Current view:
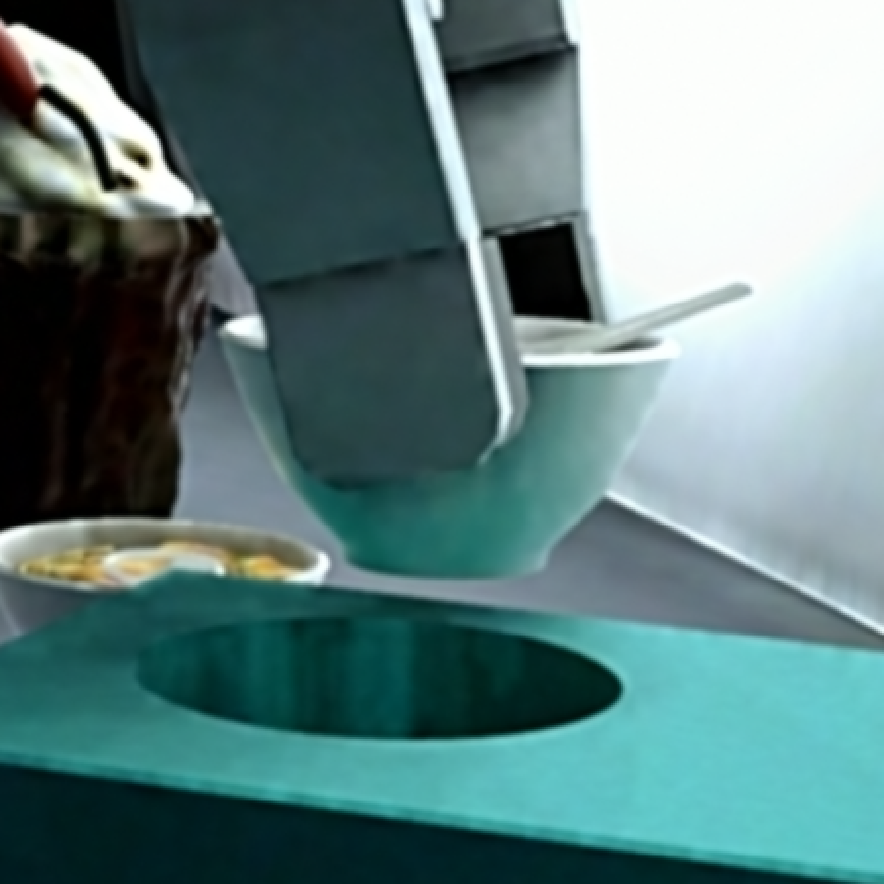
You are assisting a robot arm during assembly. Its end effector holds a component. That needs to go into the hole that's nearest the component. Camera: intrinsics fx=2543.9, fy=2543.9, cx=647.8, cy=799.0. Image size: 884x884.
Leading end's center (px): (444, 560)
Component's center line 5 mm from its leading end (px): (445, 509)
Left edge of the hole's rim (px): (132, 661)
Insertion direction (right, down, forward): [-0.07, 0.96, 0.29]
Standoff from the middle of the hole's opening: 4 mm
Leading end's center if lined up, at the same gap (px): (382, 622)
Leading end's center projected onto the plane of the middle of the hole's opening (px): (442, 606)
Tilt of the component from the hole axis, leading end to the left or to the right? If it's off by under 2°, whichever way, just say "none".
none
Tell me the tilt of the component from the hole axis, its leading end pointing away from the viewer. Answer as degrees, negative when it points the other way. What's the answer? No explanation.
-1.4
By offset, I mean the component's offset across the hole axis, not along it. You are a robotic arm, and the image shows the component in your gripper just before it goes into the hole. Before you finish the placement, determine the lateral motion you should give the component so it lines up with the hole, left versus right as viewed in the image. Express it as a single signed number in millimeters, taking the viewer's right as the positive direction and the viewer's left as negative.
-5 mm
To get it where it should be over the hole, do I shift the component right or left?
left
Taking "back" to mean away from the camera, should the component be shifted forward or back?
forward
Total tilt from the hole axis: 2.0°
